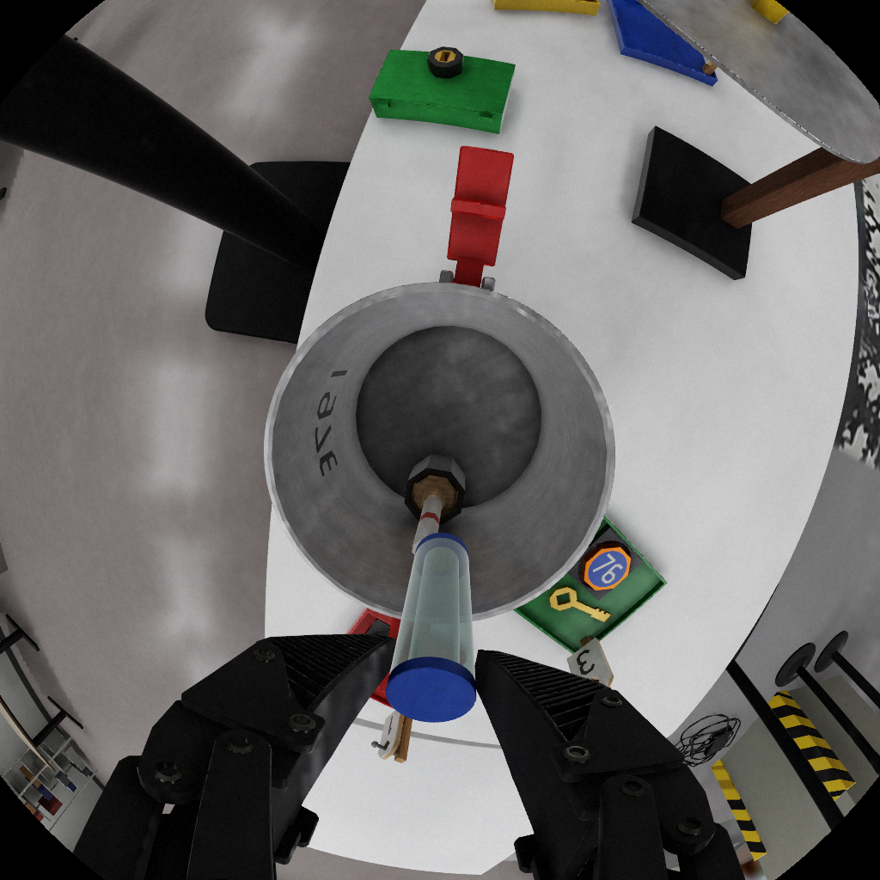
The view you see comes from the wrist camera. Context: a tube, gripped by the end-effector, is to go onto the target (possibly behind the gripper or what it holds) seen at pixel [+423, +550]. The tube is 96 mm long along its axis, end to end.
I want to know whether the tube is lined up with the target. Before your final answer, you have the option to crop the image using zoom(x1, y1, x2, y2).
zoom(390, 520, 490, 620)
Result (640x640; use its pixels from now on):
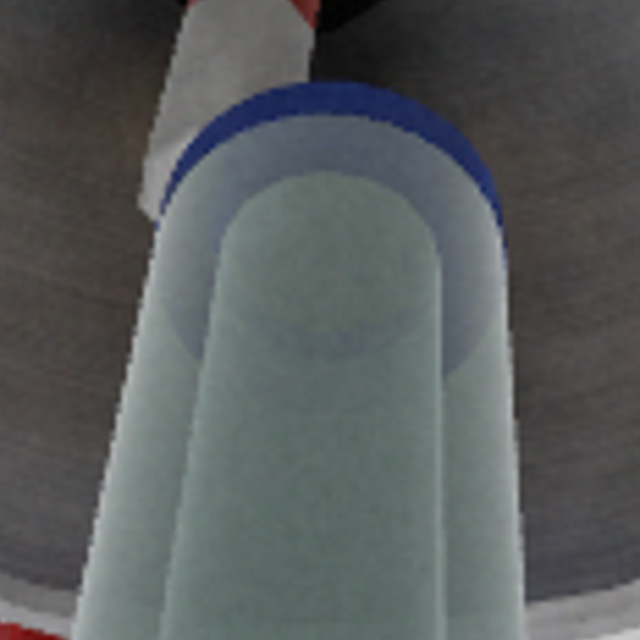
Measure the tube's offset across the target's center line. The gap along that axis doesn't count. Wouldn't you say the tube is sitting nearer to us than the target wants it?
No
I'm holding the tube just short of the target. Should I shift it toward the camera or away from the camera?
I should shift it toward the camera.
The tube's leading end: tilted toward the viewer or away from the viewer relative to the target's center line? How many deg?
1 degree away
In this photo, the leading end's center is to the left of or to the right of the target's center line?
right
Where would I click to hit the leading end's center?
(331, 233)
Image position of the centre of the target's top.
(214, 195)
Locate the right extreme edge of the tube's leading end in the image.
(501, 257)
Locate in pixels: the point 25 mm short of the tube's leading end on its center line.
(319, 395)
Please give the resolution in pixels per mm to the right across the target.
12.3
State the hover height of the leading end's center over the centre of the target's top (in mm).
1.2
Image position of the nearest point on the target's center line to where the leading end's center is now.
(212, 202)
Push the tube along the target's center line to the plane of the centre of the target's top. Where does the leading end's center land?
(332, 226)
